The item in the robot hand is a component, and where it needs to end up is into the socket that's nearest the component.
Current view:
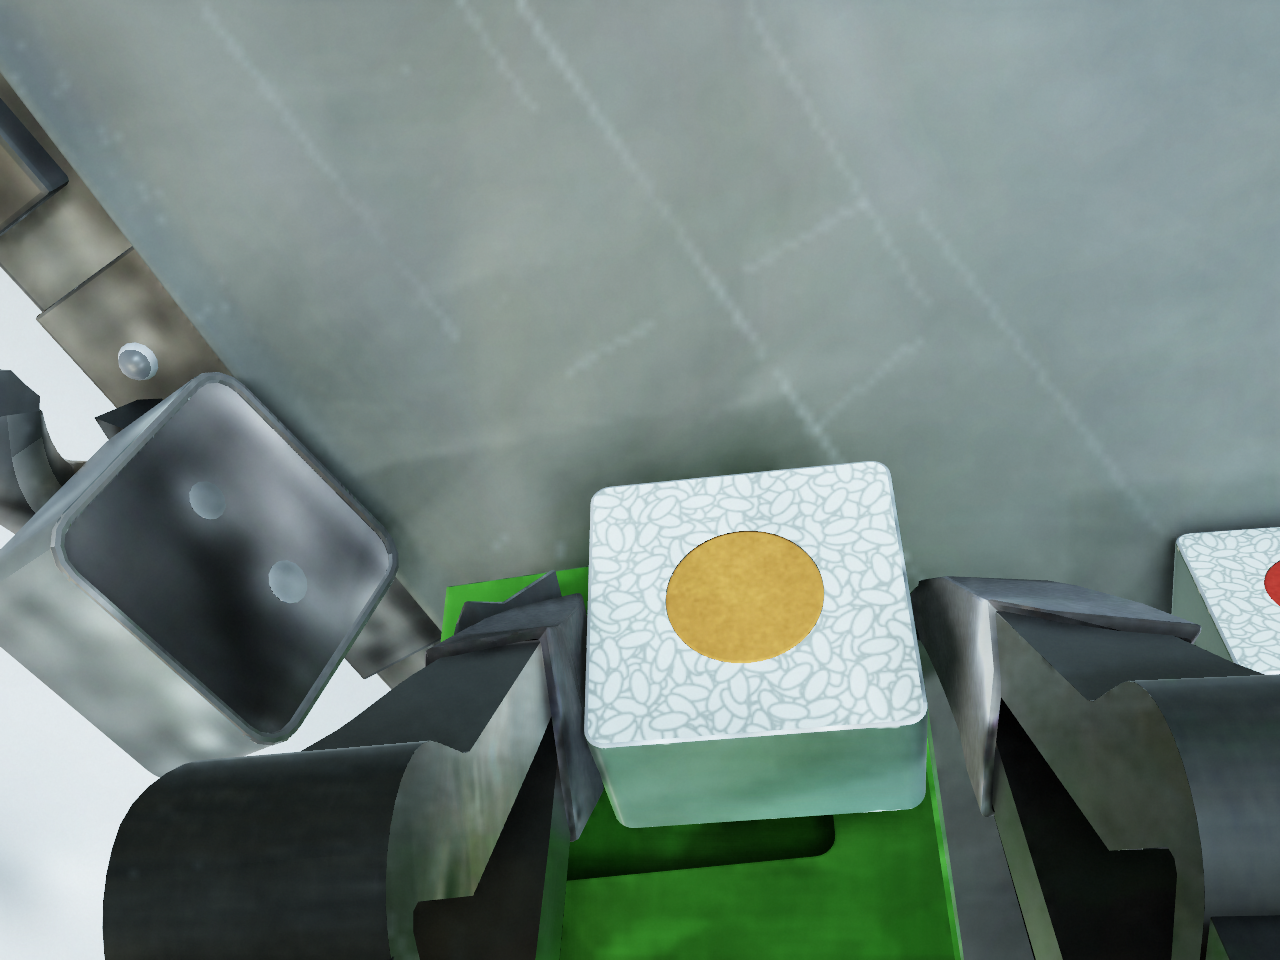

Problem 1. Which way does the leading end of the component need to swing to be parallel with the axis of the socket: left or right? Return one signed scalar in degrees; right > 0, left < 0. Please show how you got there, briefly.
Leading end at (760, 686)
20 mm back along its center line: (746, 599)
If it were straight, that would be at (730, 602)
The difference has a component of 15.6 px right
At about 8.57 px/mm, that's 15.6 / 8.57 = 1.8 mm
Its back end leans asin(1.8 / 20) = 5° that way, so its leading end points left
=> 5
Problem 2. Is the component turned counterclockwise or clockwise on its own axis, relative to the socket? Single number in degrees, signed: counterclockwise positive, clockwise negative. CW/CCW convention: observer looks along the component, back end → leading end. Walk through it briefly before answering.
Across its leading end, its midline runs from (616, 698) to (907, 674)
Matched to the socket, that would run from (616, 697) to (907, 675)
So it's rolled about 0°
=> 0
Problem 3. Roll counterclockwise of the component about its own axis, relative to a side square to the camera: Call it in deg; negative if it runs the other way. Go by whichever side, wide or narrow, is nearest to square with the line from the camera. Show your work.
Across its leading end, its midline runs from (616, 698) to (907, 674)
Square to the camera, that would run from (617, 708) to (905, 664)
So it's rolled about 5° clockwise
=> -5
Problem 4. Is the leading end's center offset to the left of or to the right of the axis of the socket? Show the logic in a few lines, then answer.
Leading end at (760, 686), socket at (677, 731)
Gap along the axis ≈ 4.2 mm
Pushed straight in, it lands at (765, 702)
Its miss has a component of 92.3 px right
Scale that way ≈ 7.64 px/mm
Offset = 92.3 / 7.64 = 12.1 mm
=> Right
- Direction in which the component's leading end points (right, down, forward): [0.15, 0.63, 0.76]
